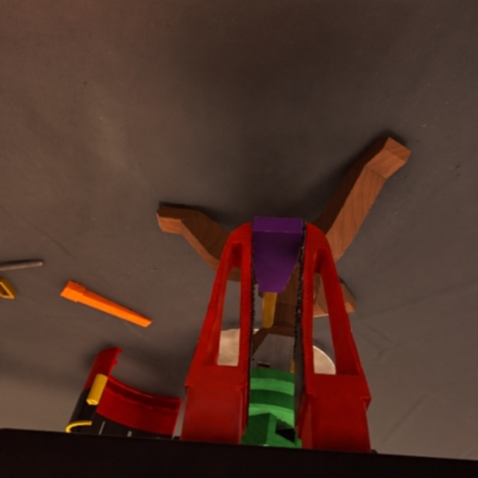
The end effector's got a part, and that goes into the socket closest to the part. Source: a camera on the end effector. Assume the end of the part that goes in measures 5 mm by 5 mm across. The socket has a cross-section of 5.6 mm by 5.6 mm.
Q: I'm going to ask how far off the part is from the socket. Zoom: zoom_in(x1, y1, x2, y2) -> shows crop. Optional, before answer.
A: zoom_in(160, 260, 290, 390)
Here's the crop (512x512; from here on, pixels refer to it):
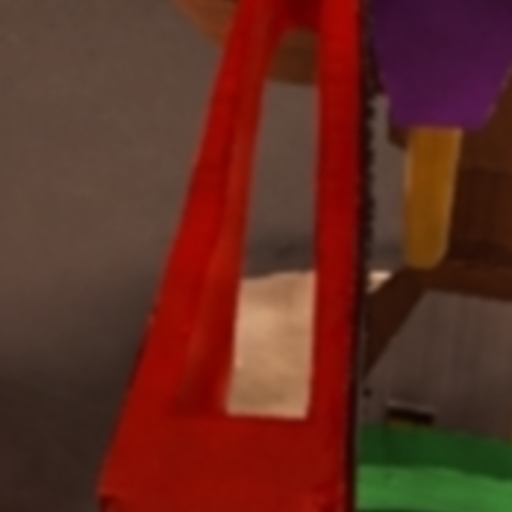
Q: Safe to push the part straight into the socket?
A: No. Tilt the part's tail end 4° away from the viewer, pivoting on its leading end. Roll it 7° clockwise, as seen from its tail end. Move the part 8 mm toward the viewer. Then slide it straight in.
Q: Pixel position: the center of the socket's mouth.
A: (408, 429)
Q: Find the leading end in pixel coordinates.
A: (422, 251)
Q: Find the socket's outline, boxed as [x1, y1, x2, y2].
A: [381, 403, 435, 455]
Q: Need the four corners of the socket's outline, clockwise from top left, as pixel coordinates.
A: (389, 403), (435, 411), (428, 455), (381, 447)
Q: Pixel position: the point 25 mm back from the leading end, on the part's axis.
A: (433, 146)
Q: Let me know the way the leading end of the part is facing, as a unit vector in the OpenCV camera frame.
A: [0.00, 0.58, 0.81]
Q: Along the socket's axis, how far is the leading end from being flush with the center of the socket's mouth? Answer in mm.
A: 31 mm
